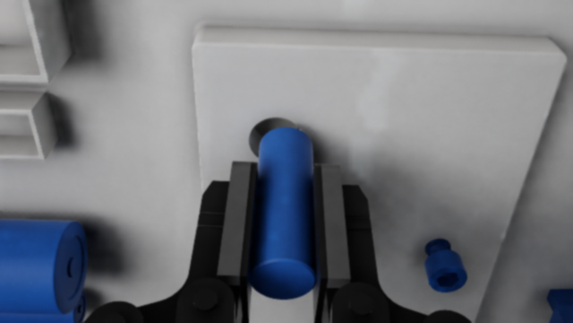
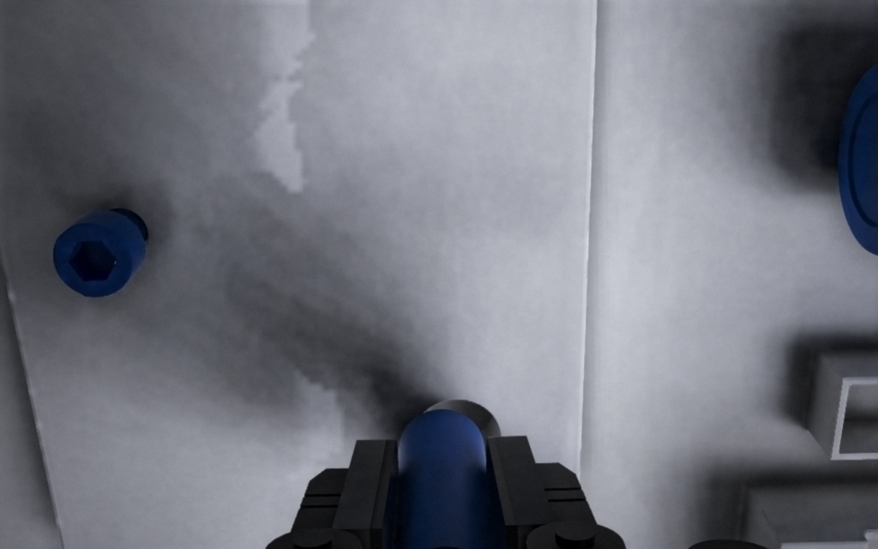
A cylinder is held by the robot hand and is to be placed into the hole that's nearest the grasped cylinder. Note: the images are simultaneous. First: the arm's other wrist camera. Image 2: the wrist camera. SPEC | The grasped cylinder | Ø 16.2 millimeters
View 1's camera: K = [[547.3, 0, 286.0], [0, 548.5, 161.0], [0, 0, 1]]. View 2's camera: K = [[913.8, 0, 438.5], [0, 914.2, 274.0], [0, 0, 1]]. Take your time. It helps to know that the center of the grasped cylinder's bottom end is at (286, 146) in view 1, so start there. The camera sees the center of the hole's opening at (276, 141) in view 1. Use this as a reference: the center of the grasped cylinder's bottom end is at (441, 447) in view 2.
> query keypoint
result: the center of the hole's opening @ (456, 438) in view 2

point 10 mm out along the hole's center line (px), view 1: (276, 160)
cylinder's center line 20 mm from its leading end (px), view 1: (284, 193)
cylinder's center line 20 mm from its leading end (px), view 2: (443, 498)
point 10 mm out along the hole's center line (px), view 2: (457, 467)
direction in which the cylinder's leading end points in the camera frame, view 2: [-0.01, -0.25, 0.97]
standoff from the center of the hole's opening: 3.0 mm
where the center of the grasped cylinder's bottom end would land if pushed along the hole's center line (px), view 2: (441, 439)
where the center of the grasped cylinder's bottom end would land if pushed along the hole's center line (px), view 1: (286, 141)
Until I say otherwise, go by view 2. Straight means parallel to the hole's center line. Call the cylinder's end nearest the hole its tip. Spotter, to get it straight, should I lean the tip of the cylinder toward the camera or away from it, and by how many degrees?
Toward the camera, 7°
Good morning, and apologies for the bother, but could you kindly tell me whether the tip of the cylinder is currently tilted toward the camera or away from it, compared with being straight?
Away
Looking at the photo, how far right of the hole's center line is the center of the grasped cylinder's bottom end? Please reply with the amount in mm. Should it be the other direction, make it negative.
-3.0
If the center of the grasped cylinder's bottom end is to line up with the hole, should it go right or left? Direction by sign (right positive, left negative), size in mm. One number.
3.0
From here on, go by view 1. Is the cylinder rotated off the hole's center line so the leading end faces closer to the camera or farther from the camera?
closer
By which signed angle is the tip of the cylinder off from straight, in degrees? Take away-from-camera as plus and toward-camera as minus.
-7°
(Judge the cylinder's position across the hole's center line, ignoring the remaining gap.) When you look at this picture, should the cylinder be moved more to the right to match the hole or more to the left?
left
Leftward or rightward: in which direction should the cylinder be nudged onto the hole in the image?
Leftward
